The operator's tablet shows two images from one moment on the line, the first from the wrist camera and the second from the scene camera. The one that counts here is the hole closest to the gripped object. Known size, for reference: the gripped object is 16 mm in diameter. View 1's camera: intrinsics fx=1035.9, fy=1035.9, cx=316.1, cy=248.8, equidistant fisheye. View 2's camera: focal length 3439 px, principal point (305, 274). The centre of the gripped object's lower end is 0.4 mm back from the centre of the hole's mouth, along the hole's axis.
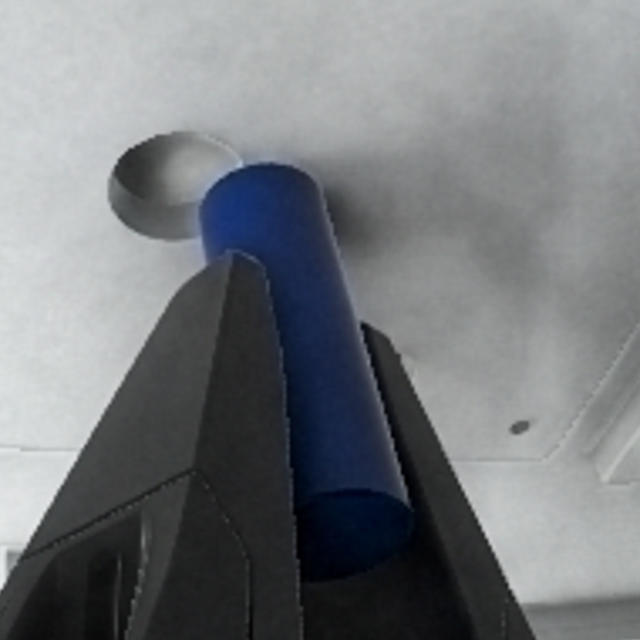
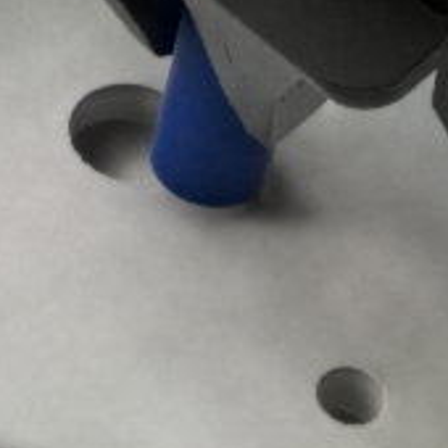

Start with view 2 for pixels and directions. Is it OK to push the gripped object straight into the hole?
No. Move the gripped object 11 mm left and 3 mm away from the camera. Then guide it straight in.
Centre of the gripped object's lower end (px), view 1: (261, 211)
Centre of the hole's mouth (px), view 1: (178, 189)
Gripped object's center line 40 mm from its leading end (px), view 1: (315, 466)
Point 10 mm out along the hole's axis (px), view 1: (184, 244)
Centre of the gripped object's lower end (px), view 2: (208, 164)
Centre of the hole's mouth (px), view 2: (133, 132)
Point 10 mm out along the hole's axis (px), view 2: (144, 83)
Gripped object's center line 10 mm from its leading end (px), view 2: (221, 114)
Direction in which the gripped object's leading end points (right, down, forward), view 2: [-0.19, 0.62, 0.76]
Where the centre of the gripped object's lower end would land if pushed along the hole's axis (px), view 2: (208, 166)
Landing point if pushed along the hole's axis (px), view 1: (261, 209)
